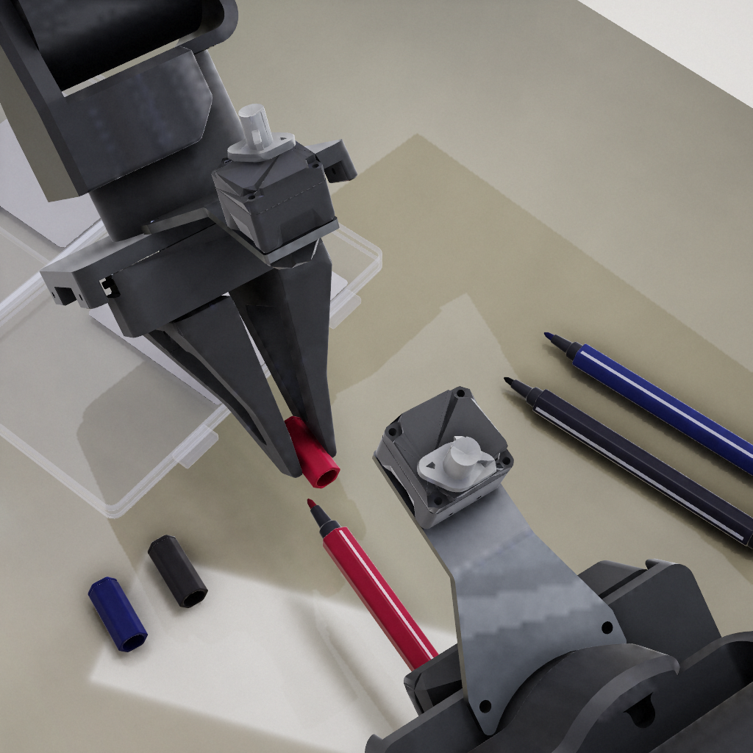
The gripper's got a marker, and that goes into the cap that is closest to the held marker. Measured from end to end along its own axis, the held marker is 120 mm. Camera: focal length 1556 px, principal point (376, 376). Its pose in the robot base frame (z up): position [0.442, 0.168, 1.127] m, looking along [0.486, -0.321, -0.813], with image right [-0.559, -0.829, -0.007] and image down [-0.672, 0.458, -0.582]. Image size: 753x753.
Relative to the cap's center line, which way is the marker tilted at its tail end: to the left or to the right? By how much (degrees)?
left, 0.9°

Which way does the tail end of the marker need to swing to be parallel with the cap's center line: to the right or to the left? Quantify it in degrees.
right, 0.9°

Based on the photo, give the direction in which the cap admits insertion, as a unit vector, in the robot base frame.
[1.00, 0.00, 0.03]

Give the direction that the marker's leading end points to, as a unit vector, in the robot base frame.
[1.00, -0.01, 0.04]
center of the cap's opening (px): (326, 478)
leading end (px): (307, 498)
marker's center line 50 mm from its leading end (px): (386, 608)
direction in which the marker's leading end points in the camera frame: [-0.55, -0.70, 0.46]
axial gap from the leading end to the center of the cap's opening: 1 mm
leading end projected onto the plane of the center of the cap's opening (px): (305, 495)
